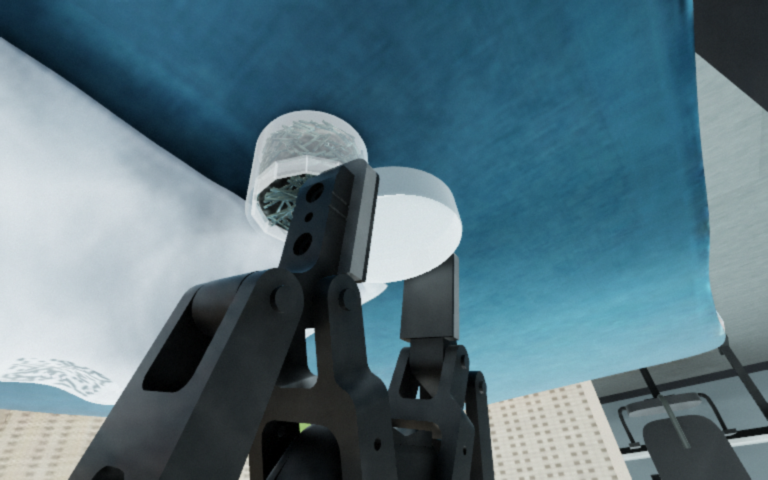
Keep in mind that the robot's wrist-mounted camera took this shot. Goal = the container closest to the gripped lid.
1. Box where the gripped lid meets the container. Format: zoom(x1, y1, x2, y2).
zoom(200, 0, 650, 450)
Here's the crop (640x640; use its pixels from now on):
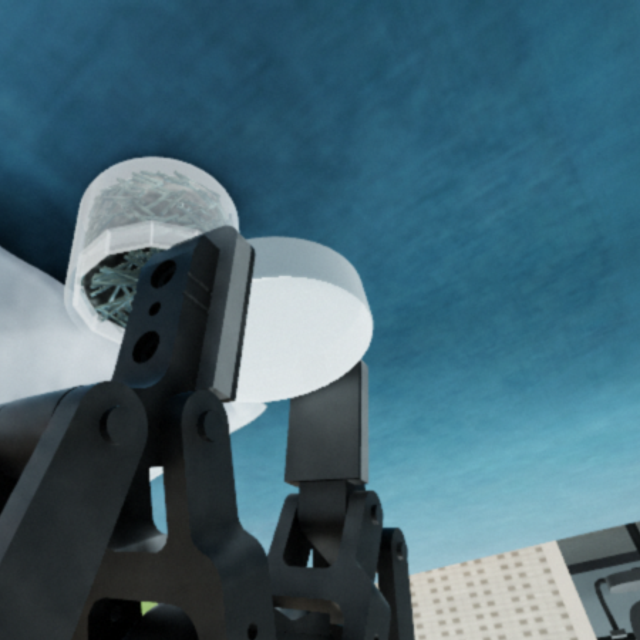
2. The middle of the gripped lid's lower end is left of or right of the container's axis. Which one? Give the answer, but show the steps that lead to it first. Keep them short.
Leading end at x=262, y=313, container at x=157, y=304
Gap along the axis ≈ 12.8 mm
Pushed straight on, it lands at x=258, y=278
Its miss has a component of 101.6 px right
Scale that way ≈ 3.51 px/mm
Offset = 101.6 / 3.51 = 28.9 mm
Answer: Right
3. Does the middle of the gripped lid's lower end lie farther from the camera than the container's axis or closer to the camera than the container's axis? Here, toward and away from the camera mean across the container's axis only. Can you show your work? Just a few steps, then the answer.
Leading end at x=262, y=313, container at x=157, y=304
Gap along the axis ≈ 12.8 mm
Pushed straight on, it lands at x=258, y=278
Its miss has a component of 23.1 px closer to the camera
Scale that way ≈ 2.35 px/mm
Offset = 23.1 / 2.35 = 9.8 mm
Answer: Closer
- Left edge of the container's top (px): x=74, y=306
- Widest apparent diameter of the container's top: 166 px
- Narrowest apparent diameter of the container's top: 107 px
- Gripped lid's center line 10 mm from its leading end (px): x=267, y=343
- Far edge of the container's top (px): x=165, y=351
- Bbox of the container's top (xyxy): [72, 244, 238, 350]
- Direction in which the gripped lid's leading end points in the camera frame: [-0.12, -0.80, 0.59]
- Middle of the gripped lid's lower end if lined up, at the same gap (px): x=156, y=339
